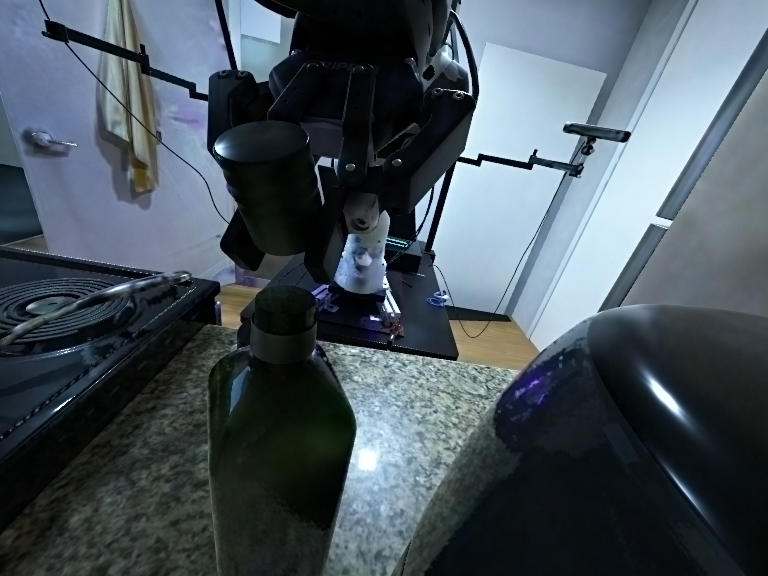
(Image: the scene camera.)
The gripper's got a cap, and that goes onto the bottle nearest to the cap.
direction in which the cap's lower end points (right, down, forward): [-0.01, 0.63, 0.78]
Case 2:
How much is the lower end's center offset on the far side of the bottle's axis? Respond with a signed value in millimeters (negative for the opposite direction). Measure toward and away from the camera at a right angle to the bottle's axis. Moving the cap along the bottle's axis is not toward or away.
0
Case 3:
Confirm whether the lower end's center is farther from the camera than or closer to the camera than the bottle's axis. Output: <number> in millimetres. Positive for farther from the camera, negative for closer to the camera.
0
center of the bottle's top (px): x=286, y=298
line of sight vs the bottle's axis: 60°
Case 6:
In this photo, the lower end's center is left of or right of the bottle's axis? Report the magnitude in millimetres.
0 mm
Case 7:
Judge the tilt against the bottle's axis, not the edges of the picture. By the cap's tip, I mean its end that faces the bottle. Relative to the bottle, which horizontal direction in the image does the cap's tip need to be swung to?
Left
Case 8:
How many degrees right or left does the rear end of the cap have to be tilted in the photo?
16° right.
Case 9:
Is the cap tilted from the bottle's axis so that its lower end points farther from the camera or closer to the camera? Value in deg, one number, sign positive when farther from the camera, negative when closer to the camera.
23
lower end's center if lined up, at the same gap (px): x=290, y=230
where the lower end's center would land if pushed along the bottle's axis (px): x=285, y=298
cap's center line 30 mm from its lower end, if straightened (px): x=294, y=154
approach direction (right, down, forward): [-0.19, 0.88, 0.42]
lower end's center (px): x=290, y=230
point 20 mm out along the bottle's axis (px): x=288, y=259
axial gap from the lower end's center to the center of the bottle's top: 33 mm
